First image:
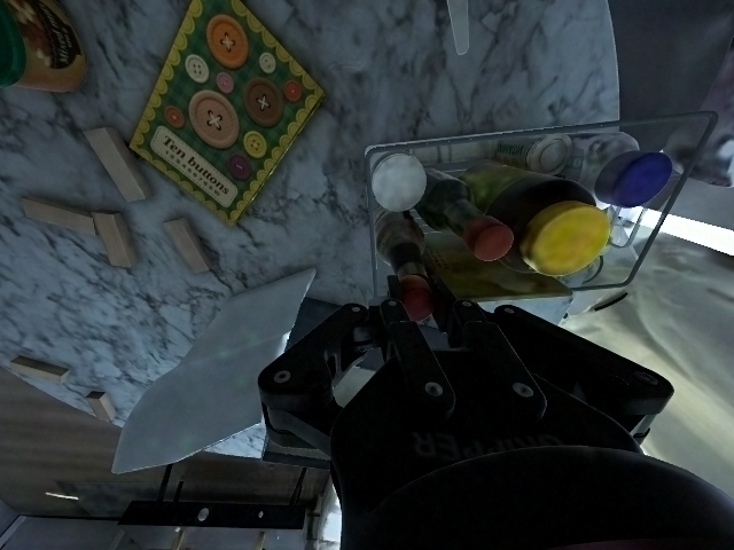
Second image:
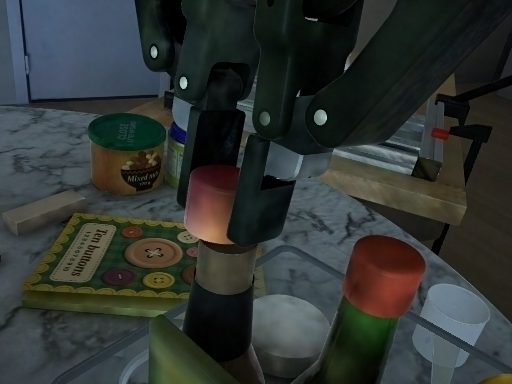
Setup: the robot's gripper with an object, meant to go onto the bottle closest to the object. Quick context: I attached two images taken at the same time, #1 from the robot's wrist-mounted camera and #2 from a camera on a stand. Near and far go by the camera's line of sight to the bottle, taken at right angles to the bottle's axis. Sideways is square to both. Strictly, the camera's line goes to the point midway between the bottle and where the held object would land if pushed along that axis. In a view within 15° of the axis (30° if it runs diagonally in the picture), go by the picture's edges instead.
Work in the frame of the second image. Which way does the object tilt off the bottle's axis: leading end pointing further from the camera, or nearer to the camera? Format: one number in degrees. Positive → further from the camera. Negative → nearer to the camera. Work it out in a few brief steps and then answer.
Leading end at [219, 226]
10 mm back along its center line: [223, 201]
If it were straight, that would be at [222, 202]
The difference has a component of 1.3 px further from the camera
At about 1.43 px/mm, that's 1.3 / 1.43 = 0.9 mm
Its tail end leans asin(0.9 / 10) = 5° that way, so its leading end points nearer to the camera
So: -5
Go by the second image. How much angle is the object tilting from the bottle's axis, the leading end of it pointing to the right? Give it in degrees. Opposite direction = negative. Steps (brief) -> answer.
Leading end at [219, 226]
10 mm back along its center line: [223, 201]
If it were straight, that would be at [222, 202]
The difference has a component of 1.2 px to the right
At about 2.9 px/mm, that's 1.2 / 2.9 = 0.4 mm
Its tail end leans asin(0.4 / 10) = 2° that way, so its leading end points to the left
So: -2
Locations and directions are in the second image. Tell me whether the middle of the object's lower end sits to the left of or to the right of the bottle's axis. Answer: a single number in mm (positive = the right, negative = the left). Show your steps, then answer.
Leading end at [219, 226], bottle at [229, 236]
Gap along the axis ≈ 2.8 mm
Pushed straight on, it lands at [218, 233]
Its miss has a component of 11.2 px to the left
Scale that way ≈ 2.81 px/mm
Offset = 11.2 / 2.81 = 4.0 mm
So: -4.0
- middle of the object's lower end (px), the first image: [410, 291]
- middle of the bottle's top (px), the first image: [415, 286]
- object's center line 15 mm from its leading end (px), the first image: [414, 302]
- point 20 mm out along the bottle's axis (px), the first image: [421, 303]
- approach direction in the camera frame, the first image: [-0.02, -0.49, 0.87]
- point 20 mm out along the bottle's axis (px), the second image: [235, 187]
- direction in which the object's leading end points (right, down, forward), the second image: [-0.18, 0.91, 0.38]
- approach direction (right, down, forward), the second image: [-0.14, 0.87, 0.46]
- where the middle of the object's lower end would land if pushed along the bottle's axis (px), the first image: [410, 289]
